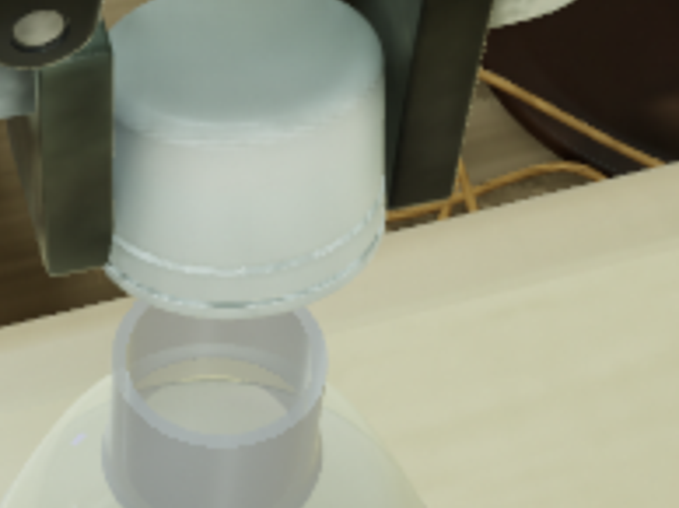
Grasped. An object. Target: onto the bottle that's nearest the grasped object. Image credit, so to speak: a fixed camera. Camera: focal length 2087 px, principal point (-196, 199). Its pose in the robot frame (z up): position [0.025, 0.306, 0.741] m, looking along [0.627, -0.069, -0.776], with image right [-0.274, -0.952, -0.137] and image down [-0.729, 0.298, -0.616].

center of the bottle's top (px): (219, 355)
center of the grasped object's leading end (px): (236, 227)
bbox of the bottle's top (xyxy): [111, 269, 328, 447]
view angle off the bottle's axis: 34°
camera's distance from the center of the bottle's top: 24.9 cm
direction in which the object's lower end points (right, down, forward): [0.16, 0.79, 0.60]
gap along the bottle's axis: 22.2 mm
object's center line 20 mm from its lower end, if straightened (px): (240, 108)
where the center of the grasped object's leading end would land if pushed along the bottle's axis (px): (231, 342)
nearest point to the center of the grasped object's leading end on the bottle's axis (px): (223, 240)
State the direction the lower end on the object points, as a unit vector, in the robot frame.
[-0.24, 0.04, -0.97]
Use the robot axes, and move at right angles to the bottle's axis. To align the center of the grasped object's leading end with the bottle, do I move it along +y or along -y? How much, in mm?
+y, 2.0 mm
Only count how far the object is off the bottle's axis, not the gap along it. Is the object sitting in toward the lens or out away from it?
out
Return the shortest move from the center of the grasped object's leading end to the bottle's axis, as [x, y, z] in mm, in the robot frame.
[-1.1, 2.0, 0.0]
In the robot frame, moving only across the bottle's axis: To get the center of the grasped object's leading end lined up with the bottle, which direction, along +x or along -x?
-x
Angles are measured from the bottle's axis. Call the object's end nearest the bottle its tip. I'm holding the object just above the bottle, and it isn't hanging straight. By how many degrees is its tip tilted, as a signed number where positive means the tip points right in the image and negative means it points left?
4°
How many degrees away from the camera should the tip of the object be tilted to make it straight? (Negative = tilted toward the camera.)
14°
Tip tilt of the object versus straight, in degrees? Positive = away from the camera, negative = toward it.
-14°
